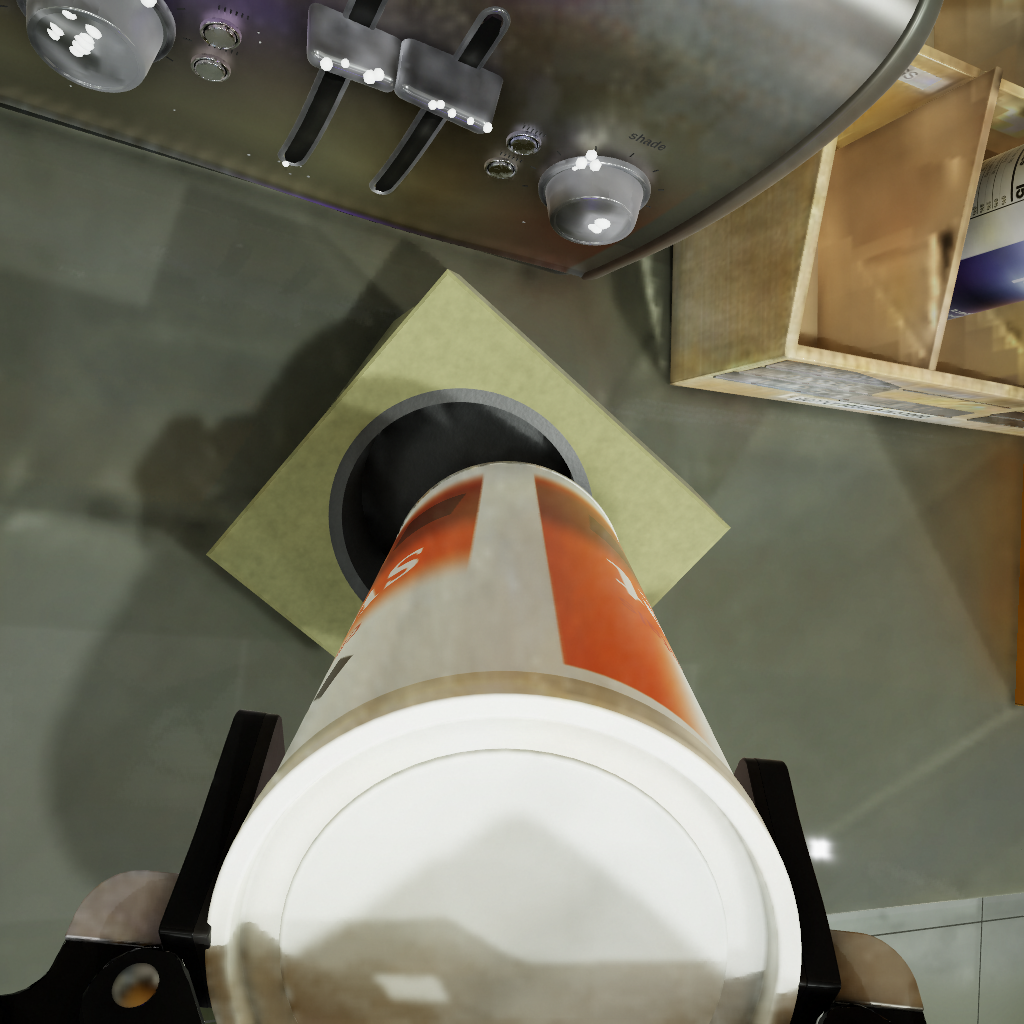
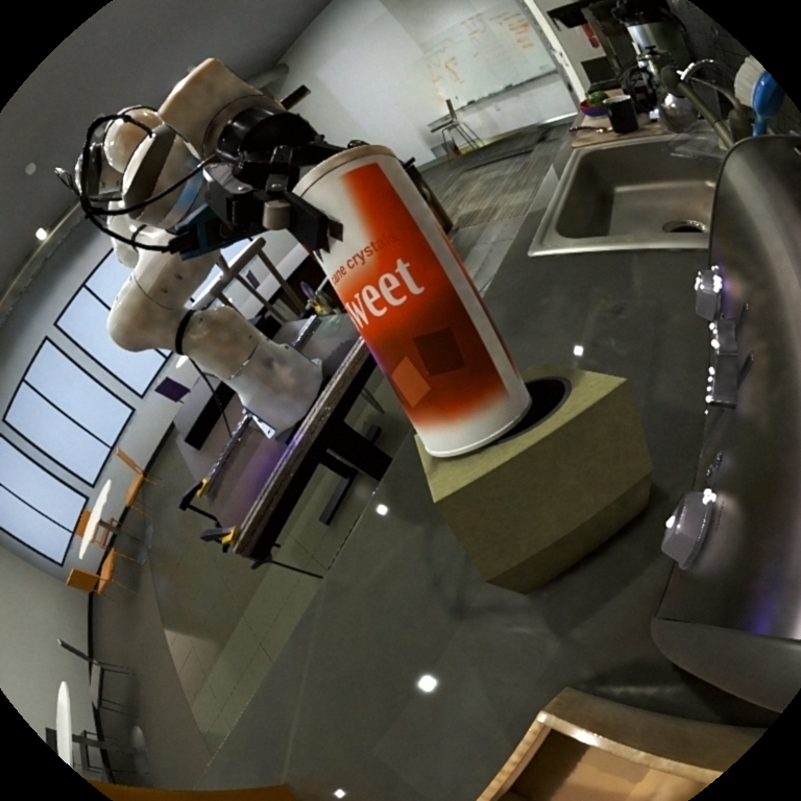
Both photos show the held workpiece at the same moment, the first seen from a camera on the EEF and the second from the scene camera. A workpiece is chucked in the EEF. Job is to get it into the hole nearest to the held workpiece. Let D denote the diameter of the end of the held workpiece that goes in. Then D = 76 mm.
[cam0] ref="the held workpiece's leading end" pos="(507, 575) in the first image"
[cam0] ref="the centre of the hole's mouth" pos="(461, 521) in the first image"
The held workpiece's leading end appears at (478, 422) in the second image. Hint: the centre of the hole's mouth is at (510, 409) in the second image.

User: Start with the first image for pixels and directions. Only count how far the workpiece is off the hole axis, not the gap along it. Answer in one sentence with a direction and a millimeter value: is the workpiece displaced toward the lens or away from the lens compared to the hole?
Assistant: It is displaced 15.9 mm away from the lens.
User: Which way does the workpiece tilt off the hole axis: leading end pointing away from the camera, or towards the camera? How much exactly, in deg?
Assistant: away, 1.3°
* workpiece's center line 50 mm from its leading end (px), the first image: (506, 628)
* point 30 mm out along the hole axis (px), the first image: (456, 547)
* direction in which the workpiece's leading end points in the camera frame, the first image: [0.00, -0.22, 0.98]
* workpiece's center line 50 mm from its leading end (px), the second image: (442, 354)
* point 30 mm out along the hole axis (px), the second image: (490, 369)
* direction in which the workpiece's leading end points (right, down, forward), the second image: [0.49, 0.85, 0.19]
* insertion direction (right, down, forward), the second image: [0.50, 0.85, 0.17]
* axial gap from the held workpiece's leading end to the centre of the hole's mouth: 3.1 mm
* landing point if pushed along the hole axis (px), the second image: (480, 426)
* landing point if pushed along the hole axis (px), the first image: (507, 572)
